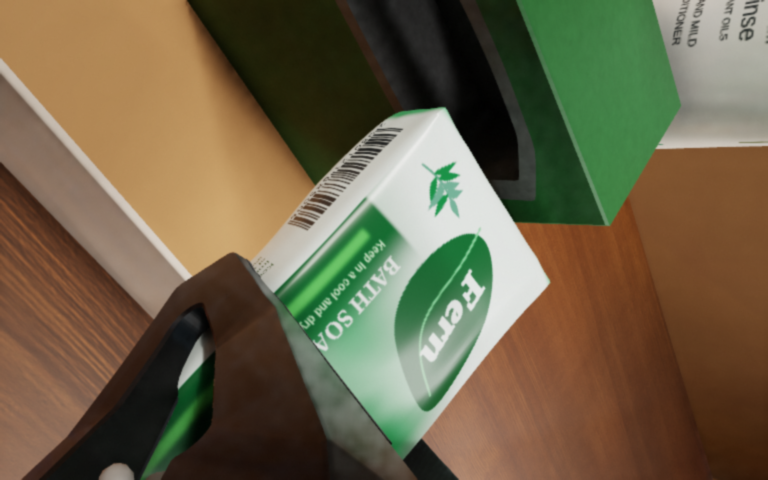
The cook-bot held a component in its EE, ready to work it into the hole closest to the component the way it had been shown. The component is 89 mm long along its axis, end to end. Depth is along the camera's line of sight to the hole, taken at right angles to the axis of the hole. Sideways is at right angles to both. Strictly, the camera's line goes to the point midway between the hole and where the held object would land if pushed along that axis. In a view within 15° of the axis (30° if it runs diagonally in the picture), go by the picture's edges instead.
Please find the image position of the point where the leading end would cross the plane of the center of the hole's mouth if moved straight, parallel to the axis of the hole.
[493, 175]
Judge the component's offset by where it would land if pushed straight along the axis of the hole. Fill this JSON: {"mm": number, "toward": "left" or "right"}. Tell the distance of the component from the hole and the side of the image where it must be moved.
{"mm": 24.0, "toward": "left"}
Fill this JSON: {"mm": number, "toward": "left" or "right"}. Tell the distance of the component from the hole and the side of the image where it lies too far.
{"mm": 24.0, "toward": "right"}
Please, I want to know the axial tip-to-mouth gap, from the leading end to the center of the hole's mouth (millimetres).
7.3
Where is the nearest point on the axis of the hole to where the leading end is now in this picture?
[418, 98]
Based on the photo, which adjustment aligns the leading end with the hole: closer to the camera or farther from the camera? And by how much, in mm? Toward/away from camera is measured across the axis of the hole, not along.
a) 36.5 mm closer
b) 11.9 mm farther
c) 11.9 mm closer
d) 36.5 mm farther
c
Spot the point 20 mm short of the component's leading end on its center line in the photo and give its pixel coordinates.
[422, 258]
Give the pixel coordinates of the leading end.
[477, 195]
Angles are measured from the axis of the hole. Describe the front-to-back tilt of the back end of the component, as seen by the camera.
Leaning away from the camera
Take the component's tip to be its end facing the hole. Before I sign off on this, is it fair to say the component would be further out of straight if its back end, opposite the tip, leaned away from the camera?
Yes
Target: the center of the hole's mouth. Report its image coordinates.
[436, 79]
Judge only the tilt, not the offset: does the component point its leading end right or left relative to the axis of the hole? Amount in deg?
1 degree right
